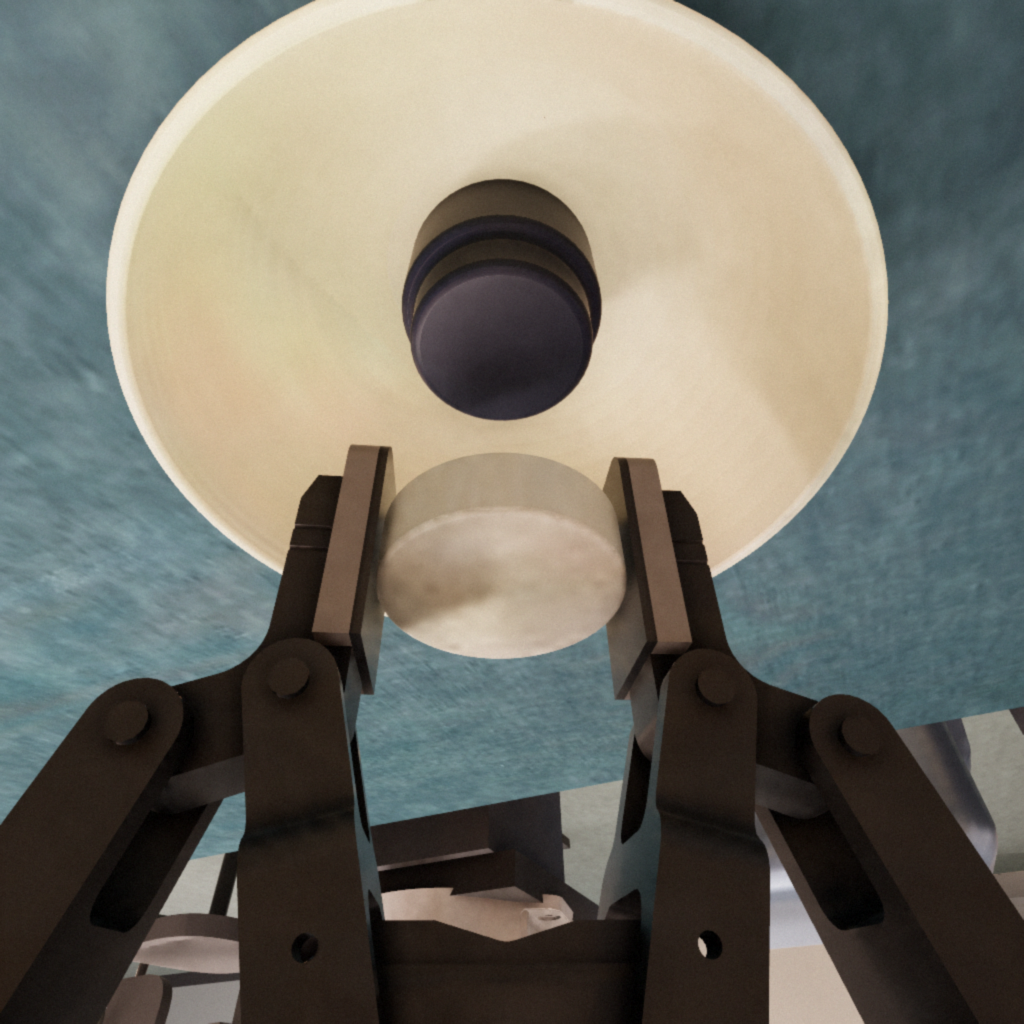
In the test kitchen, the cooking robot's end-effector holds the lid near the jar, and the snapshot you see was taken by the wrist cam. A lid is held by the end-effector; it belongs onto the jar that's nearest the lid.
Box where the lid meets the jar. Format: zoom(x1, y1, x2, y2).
zoom(180, 160, 770, 750)
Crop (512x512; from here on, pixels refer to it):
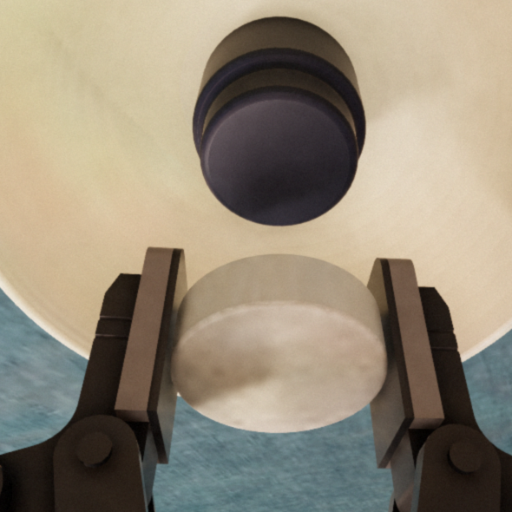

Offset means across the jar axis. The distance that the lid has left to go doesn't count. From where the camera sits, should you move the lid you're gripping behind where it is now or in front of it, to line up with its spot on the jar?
In front

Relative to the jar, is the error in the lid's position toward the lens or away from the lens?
Away from the lens

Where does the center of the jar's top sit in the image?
(279, 167)

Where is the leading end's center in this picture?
(278, 327)

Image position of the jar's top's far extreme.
(279, 229)

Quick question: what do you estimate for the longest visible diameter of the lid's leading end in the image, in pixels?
203 px

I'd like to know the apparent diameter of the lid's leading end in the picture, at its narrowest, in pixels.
133 px

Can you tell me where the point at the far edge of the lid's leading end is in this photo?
(278, 385)

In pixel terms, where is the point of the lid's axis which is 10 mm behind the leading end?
(279, 367)

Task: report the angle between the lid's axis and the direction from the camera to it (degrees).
49°

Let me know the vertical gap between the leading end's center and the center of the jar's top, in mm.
31 mm

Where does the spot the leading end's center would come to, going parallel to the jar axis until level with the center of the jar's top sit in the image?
(279, 227)
